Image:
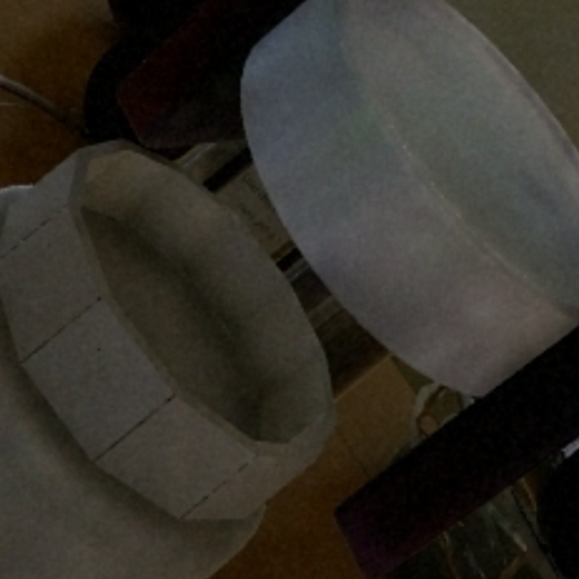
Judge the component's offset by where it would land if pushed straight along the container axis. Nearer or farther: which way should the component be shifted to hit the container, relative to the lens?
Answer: Nearer
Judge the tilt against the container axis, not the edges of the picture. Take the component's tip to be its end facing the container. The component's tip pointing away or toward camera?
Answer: away
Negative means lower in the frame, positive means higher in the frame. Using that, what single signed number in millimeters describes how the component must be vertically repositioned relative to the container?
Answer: +5 mm
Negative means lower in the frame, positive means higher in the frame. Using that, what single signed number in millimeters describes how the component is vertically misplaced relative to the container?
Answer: -5 mm
